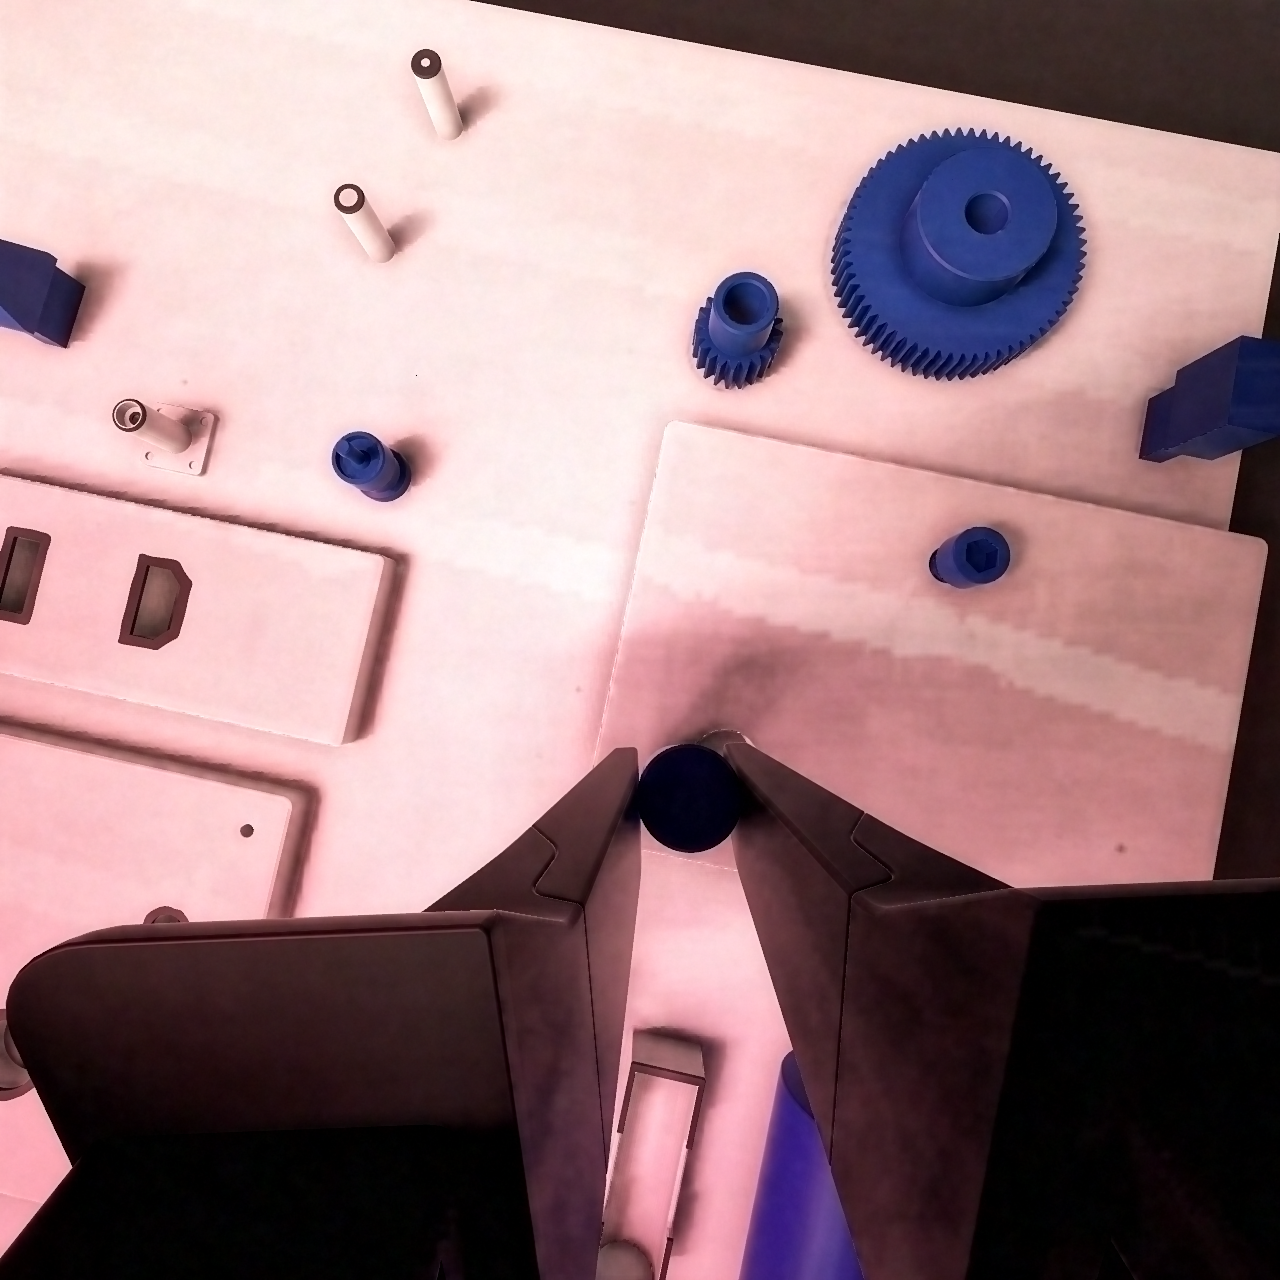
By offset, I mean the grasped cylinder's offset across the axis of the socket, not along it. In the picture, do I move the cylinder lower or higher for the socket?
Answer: Move it higher in the picture.
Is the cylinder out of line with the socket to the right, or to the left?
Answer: left
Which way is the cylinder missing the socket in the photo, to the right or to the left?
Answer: It's missing it to the left.
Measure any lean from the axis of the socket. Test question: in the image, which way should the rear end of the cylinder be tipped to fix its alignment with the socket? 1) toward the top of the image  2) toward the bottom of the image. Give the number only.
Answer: 2
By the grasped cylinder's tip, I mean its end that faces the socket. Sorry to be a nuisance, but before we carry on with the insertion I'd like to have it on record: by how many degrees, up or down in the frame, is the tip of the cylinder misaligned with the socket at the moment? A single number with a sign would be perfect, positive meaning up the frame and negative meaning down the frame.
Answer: -8°
